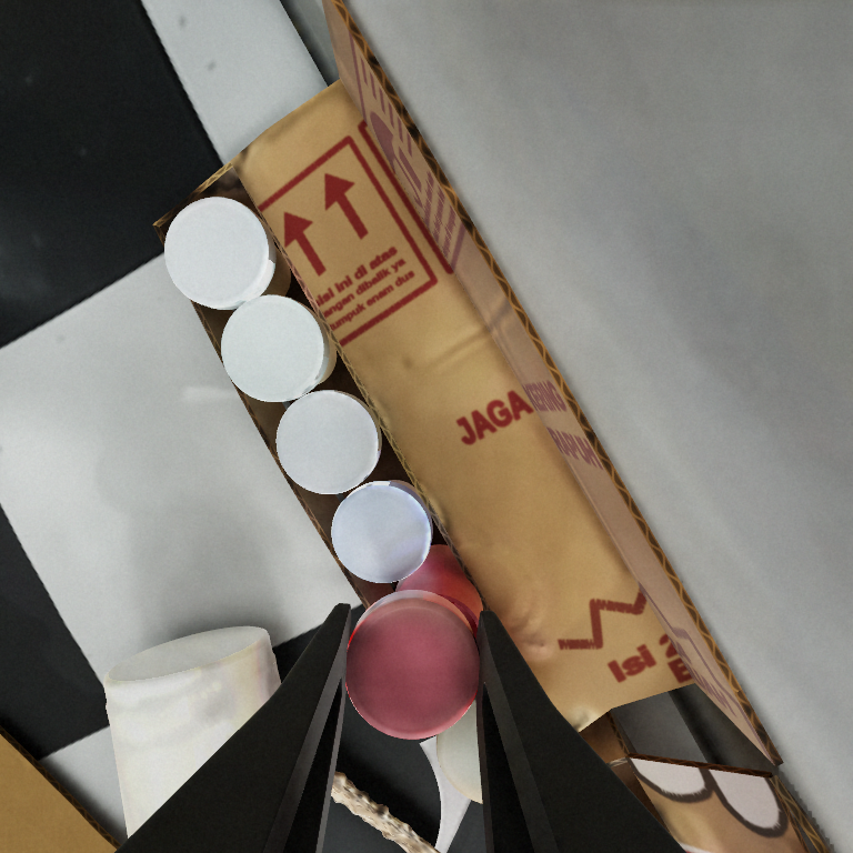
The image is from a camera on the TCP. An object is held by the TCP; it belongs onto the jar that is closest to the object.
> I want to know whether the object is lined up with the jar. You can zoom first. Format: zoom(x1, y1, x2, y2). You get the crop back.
zoom(320, 540, 540, 760)
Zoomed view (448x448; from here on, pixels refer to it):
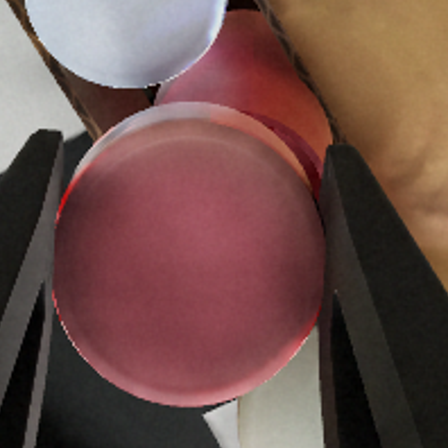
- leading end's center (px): x=189, y=234
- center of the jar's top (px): x=232, y=210
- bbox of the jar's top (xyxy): [131, 110, 335, 309]
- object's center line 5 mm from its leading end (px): x=189, y=250
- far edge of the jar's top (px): x=220, y=309
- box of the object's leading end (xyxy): [58, 100, 320, 371]
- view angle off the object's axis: 17.9°
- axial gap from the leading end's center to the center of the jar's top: 7 mm
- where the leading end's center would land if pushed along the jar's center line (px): x=193, y=208
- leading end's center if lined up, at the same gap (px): x=230, y=236
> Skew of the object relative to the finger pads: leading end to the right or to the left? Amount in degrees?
right, 0.4°
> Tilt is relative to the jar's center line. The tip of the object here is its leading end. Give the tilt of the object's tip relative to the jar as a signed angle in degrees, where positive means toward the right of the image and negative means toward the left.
-3.3°
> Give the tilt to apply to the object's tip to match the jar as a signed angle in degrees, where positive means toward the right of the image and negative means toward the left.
+3.3°
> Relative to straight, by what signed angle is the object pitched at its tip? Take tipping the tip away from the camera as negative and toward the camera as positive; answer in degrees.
-9.3°
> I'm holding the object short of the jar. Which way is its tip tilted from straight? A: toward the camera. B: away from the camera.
B
